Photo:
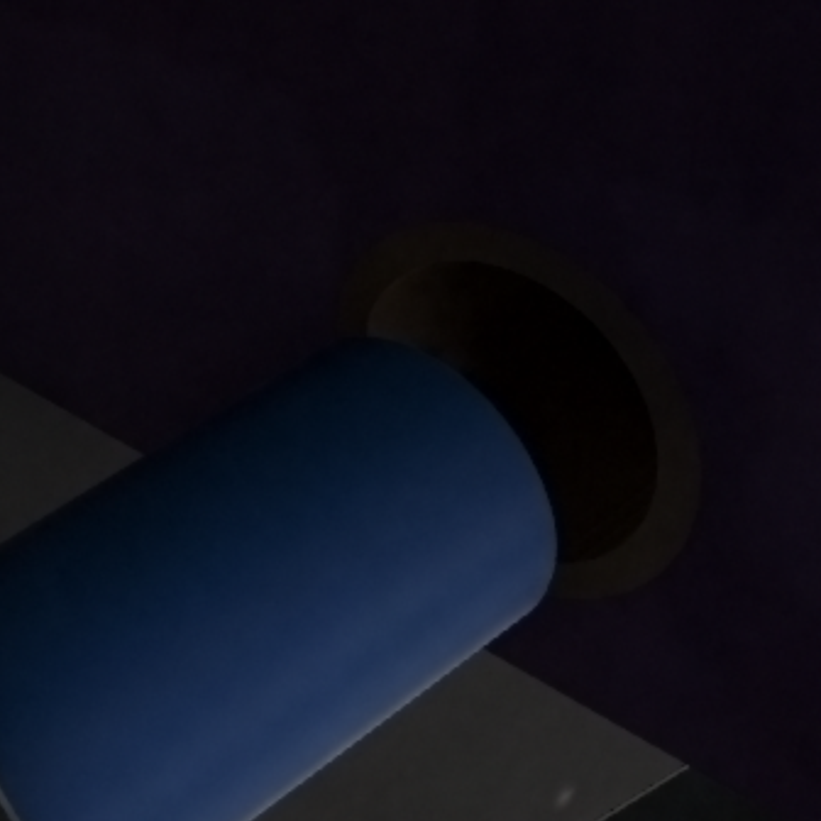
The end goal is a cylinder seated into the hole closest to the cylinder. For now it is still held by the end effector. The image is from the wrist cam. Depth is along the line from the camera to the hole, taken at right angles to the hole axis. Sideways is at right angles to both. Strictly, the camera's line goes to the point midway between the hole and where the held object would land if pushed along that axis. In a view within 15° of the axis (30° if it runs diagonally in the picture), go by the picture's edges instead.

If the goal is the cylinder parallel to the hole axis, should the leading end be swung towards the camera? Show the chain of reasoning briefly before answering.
If it were straight, the cylinder would be seen about 50° from end-on
It's seen about 54° from end-on
Its rear end leans 54 - 50 = 4° away from the camera, so its leading end points towards the camera
Answer: No
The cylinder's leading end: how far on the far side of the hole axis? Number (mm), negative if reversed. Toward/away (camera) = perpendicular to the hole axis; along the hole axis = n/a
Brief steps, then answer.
Leading end at (428,472), hole at (497,414)
Gap along the axis ≈ 8.1 mm
Pushed straight in, it lands at (534,397)
Its miss has a component of 38.8 px towards the camera
Scale that way ≈ 14.75 px/mm
Offset = 38.8 / 14.75 = 2.6 mm
Answer: -2.6
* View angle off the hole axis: 46°
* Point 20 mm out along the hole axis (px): (218,608)
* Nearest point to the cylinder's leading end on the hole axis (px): (393,486)
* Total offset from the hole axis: 2.7 mm
